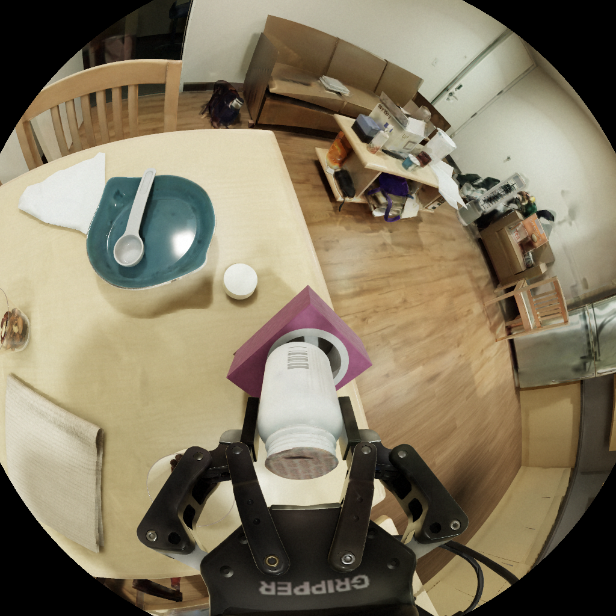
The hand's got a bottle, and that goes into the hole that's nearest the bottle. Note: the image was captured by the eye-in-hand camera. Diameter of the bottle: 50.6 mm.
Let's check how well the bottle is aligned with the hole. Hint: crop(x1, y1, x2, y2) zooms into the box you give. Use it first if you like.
crop(230, 300, 420, 490)
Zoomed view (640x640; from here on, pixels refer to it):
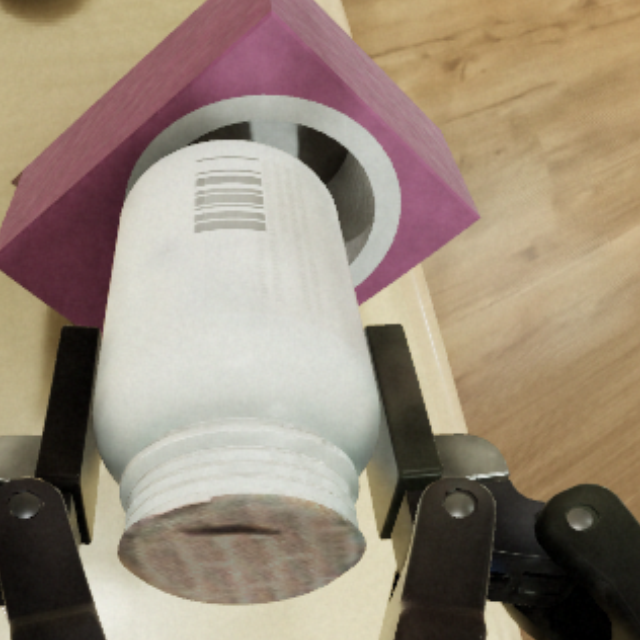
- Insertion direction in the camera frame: [-0.04, -0.38, 0.92]

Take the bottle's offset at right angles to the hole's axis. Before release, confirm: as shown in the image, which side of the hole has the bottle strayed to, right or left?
Left
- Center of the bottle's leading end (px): (228, 226)

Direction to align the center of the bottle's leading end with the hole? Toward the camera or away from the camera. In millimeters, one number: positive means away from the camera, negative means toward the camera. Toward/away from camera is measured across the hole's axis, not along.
-0.1
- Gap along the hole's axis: 2.8 mm
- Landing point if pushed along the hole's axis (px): (228, 219)
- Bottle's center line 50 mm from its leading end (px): (234, 386)
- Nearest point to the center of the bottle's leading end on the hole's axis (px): (263, 224)
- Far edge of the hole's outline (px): (265, 301)

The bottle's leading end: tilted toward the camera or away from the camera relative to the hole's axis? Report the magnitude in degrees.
0 degrees
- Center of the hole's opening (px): (263, 217)
